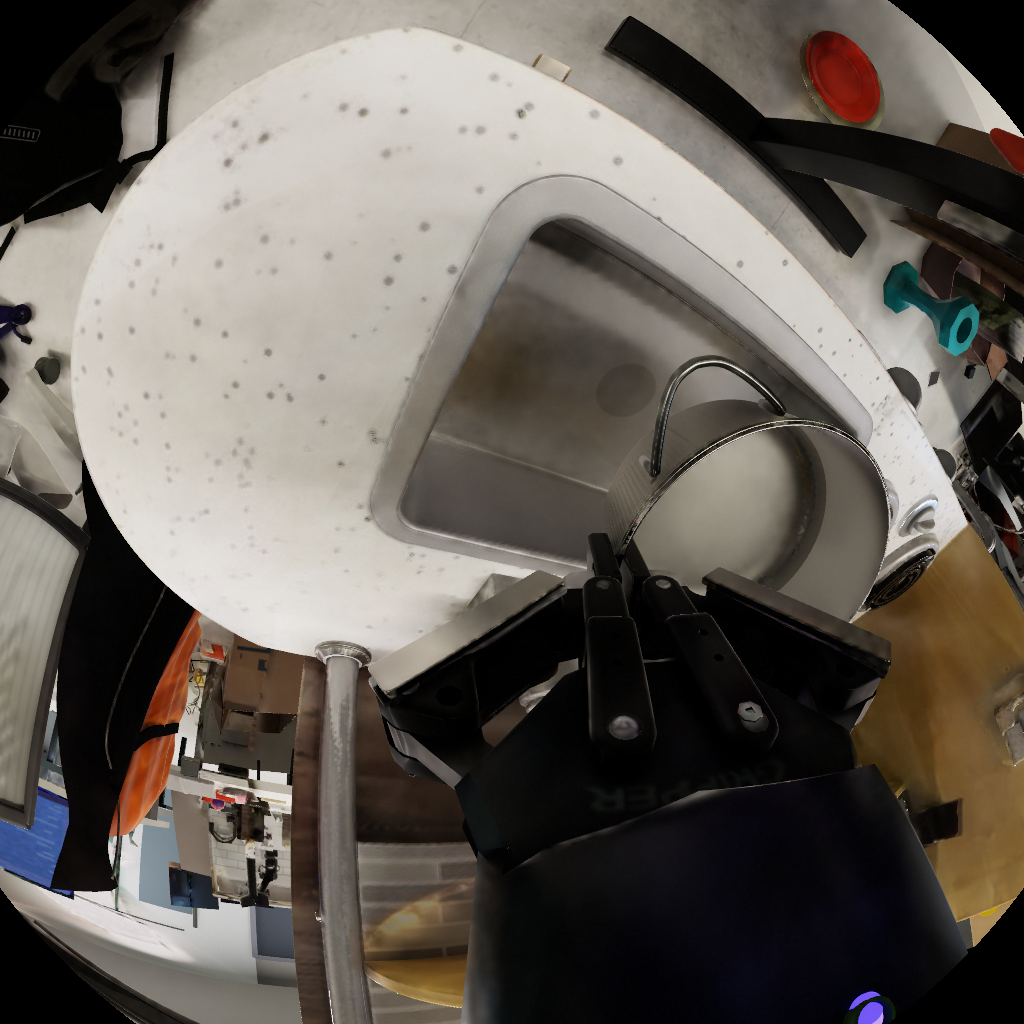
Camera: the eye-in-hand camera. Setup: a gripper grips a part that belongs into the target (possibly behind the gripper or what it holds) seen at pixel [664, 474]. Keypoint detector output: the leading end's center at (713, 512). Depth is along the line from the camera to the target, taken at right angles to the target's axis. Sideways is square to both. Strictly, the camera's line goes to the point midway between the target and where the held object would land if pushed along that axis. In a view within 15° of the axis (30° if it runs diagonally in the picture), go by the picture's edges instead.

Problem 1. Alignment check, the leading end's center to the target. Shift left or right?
left
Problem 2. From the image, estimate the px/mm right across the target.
2.0
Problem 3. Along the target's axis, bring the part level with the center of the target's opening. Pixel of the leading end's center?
(698, 484)
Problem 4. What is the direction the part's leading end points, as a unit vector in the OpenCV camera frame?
[0.03, -0.44, 0.90]
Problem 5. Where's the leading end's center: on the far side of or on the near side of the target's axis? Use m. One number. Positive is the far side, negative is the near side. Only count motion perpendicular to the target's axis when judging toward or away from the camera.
0.021
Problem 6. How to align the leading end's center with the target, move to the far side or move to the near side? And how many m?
near side, 0.021 m
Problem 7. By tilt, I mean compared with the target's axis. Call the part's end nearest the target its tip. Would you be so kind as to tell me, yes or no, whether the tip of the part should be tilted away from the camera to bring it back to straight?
No
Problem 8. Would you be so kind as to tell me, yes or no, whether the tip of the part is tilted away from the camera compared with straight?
Yes
